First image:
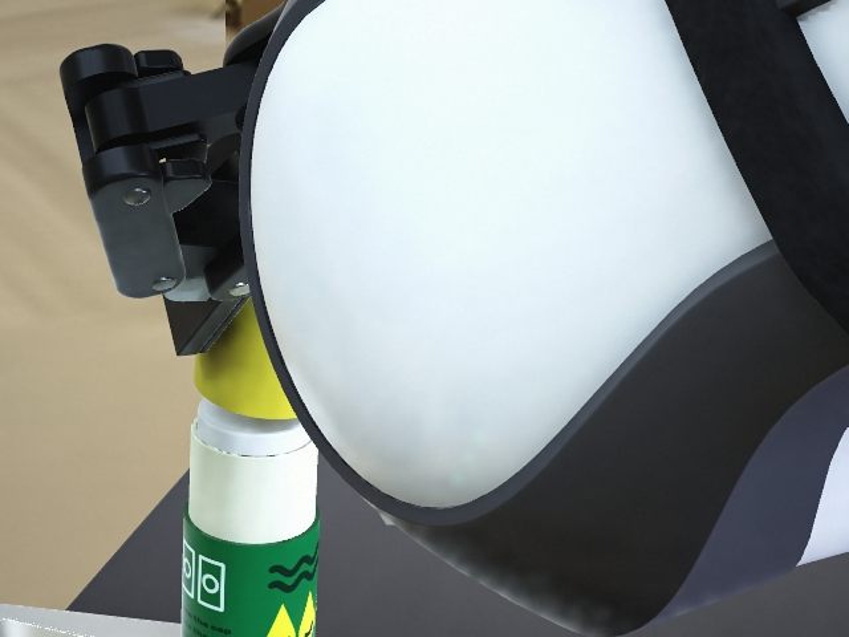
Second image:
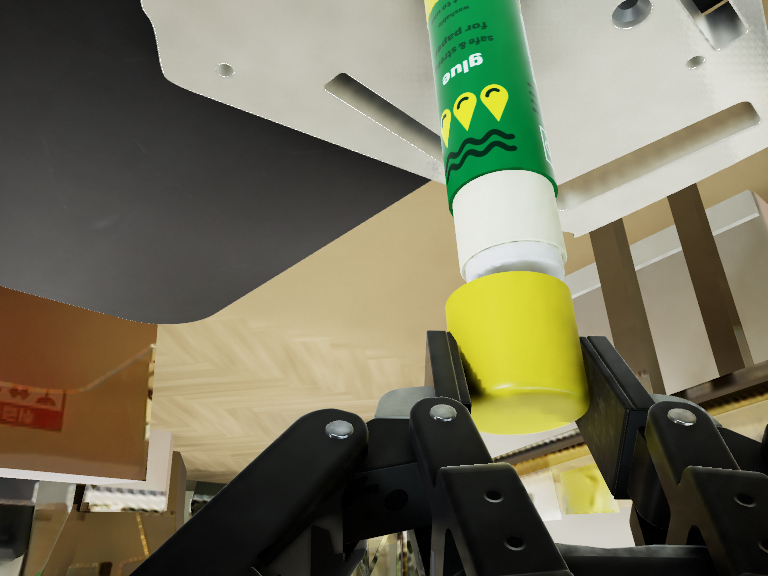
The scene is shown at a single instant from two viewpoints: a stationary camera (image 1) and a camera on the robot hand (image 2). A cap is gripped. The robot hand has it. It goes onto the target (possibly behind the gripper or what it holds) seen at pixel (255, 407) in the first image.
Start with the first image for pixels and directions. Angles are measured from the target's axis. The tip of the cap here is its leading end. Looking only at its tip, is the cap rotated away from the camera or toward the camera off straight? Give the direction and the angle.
Away from the camera, 3°

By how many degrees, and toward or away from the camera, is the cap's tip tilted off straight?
3 degrees, away from the camera.

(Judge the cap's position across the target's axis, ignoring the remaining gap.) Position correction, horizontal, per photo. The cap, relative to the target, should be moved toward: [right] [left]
Left

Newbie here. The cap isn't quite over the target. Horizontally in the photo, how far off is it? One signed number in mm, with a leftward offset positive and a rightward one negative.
-2.1 mm

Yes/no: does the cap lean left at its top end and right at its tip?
no

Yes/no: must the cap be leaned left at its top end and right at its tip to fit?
yes

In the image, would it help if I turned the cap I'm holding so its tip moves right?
Yes

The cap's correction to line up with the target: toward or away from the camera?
Toward
